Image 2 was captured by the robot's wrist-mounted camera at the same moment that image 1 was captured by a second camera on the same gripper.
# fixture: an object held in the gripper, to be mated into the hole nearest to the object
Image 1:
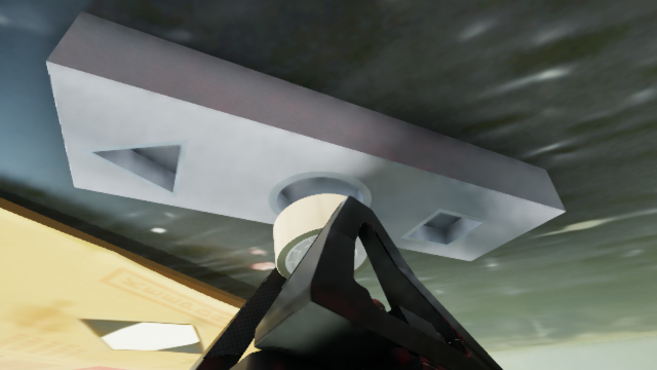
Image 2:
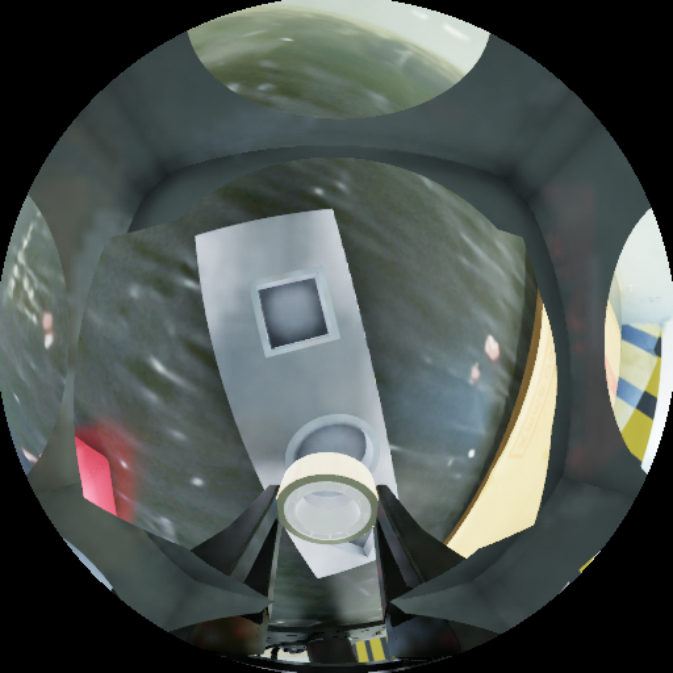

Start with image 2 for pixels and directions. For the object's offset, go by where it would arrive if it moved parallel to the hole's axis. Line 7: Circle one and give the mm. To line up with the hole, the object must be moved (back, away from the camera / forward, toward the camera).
Forward, toward the camera, 3.2 mm

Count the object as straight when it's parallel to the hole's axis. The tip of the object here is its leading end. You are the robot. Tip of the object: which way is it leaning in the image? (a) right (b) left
a

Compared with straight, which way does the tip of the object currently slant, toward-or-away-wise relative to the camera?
Away from the camera

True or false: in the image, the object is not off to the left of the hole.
False
